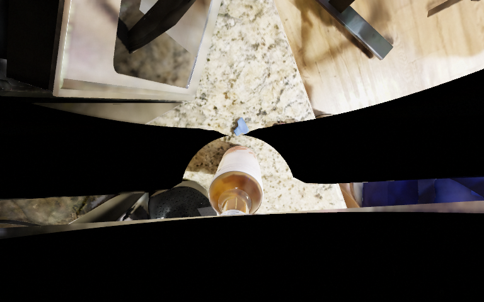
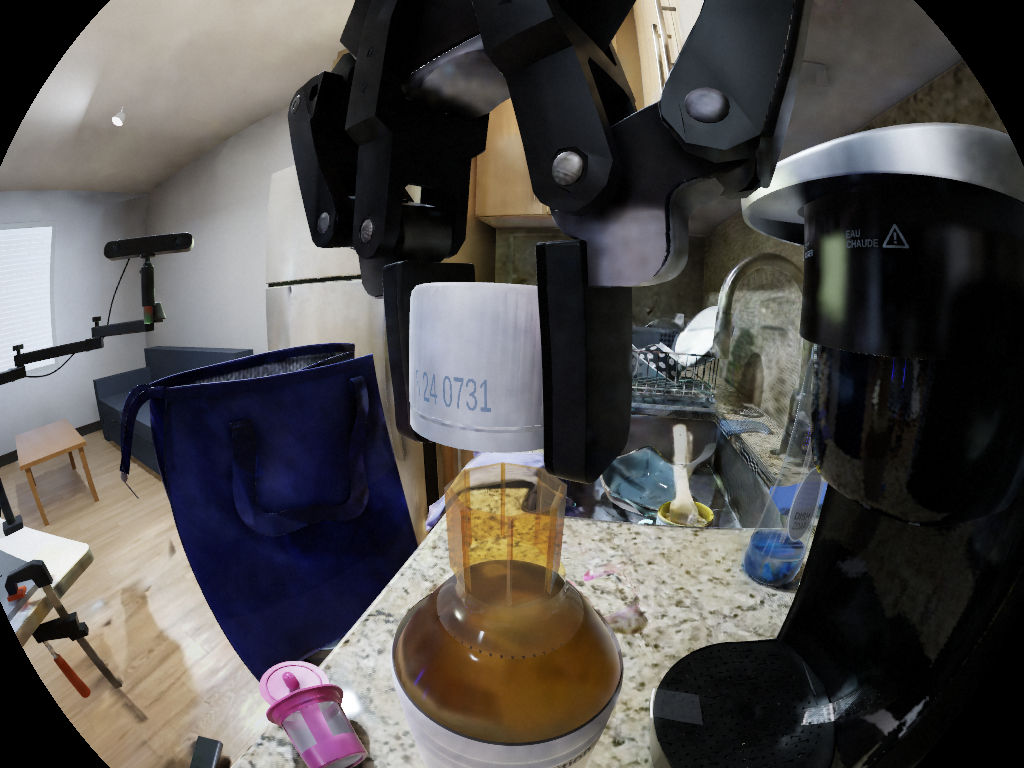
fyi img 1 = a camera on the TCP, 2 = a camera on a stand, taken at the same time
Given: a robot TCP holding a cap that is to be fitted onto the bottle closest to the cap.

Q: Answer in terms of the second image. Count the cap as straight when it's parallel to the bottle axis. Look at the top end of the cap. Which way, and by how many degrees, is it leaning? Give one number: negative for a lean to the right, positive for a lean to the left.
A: -2°
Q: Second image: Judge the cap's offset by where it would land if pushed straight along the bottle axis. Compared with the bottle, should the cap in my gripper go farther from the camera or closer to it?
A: It should go farther from the camera.
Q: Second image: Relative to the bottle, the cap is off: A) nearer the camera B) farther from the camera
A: A
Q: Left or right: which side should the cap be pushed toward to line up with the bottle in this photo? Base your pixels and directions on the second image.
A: right
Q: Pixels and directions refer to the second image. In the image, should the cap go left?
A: No
